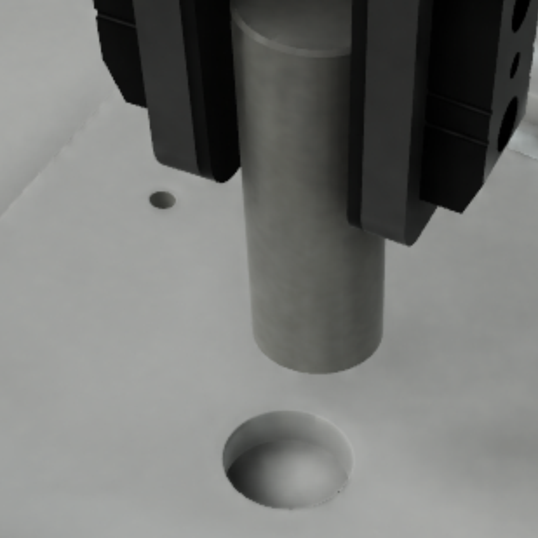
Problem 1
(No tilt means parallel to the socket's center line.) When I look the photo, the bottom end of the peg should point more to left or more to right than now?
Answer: left
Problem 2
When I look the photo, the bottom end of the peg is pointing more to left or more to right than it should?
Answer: right
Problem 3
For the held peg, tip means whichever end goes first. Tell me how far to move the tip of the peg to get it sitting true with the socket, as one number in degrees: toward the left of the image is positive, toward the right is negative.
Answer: 3°
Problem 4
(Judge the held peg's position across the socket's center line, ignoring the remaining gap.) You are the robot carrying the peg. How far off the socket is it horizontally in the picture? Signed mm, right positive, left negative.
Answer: +2.9 mm
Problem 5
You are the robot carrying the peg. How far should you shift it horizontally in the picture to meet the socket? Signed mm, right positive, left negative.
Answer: -2.9 mm
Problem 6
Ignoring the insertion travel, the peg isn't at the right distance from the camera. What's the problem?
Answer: It's too far from the camera.
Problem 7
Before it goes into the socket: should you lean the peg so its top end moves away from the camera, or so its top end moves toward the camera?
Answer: toward
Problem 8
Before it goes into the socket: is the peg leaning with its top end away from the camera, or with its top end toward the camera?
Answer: away
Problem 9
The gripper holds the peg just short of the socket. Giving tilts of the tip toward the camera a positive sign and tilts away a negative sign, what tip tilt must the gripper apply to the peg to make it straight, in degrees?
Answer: -2°
